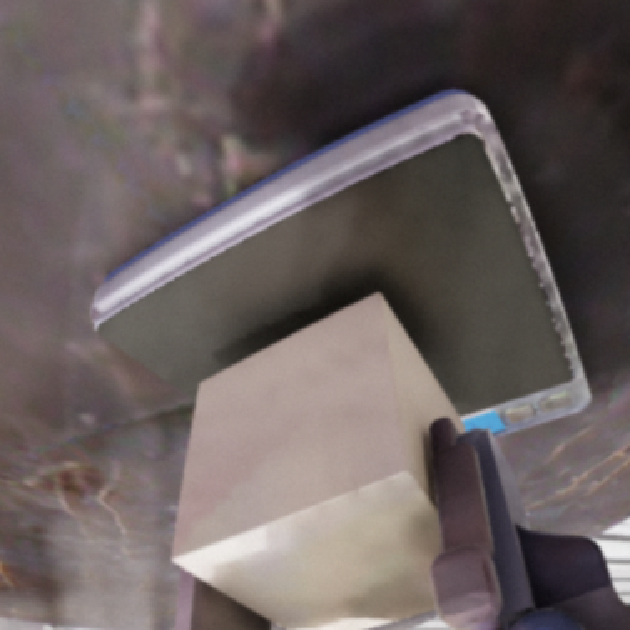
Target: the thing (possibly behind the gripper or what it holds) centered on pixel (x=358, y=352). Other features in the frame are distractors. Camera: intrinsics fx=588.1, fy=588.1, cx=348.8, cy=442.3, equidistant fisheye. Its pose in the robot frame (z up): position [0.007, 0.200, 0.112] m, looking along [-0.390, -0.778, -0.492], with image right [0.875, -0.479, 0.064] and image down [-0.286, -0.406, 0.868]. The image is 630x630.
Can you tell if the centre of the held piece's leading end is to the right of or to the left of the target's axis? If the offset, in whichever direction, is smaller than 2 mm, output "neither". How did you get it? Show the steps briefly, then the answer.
Leading end at (337, 403), target at (358, 352)
Gap along the axis ≈ 11.5 mm
Pushed straight on, it lands at (335, 367)
Its miss has a component of 24.1 px to the left
Scale that way ≈ 3.84 px/mm
Offset = 24.1 / 3.84 = 6.3 mm
Final answer: Left

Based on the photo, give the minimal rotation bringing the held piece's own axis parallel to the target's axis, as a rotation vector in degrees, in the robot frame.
[11, -5, 0]

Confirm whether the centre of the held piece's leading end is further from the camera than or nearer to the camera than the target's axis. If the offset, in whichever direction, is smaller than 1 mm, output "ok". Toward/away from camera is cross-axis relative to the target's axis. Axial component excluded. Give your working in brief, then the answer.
Leading end at (337, 403), target at (358, 352)
Gap along the axis ≈ 11.5 mm
Pushed straight on, it lands at (335, 367)
Its miss has a component of 12.9 px further from the camera
Scale that way ≈ 2.33 px/mm
Offset = 12.9 / 2.33 = 5.5 mm
Final answer: Further

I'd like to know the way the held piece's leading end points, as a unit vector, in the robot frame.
[-0.09, -0.18, -0.98]

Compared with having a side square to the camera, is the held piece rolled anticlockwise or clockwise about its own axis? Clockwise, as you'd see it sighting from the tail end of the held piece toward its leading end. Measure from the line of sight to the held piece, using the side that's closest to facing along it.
Anticlockwise

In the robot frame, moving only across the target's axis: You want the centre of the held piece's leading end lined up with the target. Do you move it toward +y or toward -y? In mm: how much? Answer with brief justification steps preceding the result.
Move to the right ≈ 6.3 mm, along [0.90, -0.44, 0.00]
Move further from the camera ≈ -5.5 mm, along [-0.44, -0.90, 0.00]
y: 6.3 × -0.44 + -5.5 × -0.9 = 2.2 mm
Final answer: +y, 2.2 mm

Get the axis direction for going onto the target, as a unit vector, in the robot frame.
[0.00, 0.00, -1.00]

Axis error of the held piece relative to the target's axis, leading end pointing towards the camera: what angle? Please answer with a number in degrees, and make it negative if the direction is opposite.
-12

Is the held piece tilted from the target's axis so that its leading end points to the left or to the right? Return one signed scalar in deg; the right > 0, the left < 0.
0
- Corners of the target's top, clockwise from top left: (86, 328), (481, 126), (578, 382), (295, 472)
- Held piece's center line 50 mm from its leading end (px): (347, 580)
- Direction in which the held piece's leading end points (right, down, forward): [-0.05, -0.75, 0.66]
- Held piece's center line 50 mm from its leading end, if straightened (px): (350, 597)
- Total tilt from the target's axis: 12°
